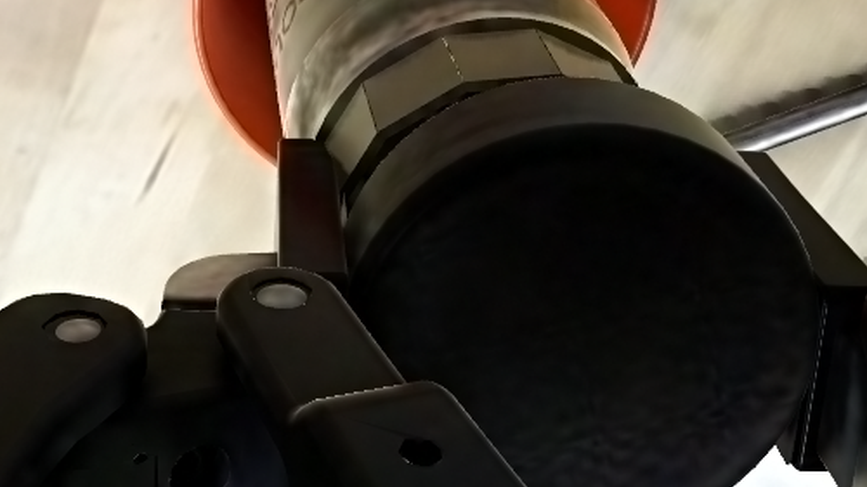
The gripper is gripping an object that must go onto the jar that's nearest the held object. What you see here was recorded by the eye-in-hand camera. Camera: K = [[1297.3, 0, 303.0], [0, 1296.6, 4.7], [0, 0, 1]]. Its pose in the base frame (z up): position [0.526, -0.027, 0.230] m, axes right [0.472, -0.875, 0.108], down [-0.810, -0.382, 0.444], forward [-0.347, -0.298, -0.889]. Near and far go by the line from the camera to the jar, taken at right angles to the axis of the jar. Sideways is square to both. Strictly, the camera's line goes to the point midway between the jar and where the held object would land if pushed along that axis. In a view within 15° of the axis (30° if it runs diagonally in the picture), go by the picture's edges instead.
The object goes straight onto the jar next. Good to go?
Not yet. Swing the object's back end 11.0° away from the camera, pivoting on its leading end. Move the object 2.7 mm left. Then push it straight on.
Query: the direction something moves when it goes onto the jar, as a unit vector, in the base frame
[0.00, 0.00, -1.00]
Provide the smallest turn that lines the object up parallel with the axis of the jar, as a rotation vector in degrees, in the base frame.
[9, -6, 0]
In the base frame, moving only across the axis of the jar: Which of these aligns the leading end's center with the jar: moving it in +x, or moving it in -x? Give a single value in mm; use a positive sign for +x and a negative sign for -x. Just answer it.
-2.0
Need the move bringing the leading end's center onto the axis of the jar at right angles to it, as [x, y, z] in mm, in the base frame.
[-2.0, 1.8, 0.0]
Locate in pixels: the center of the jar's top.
[505, 229]
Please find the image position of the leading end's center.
[552, 278]
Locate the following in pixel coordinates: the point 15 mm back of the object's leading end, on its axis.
[581, 351]
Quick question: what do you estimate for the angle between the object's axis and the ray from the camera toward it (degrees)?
30.8°
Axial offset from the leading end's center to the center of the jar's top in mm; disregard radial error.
10.6 mm
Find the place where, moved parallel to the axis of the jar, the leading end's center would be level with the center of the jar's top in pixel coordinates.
[527, 221]
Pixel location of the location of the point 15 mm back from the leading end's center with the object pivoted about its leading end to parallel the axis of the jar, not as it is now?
[593, 372]
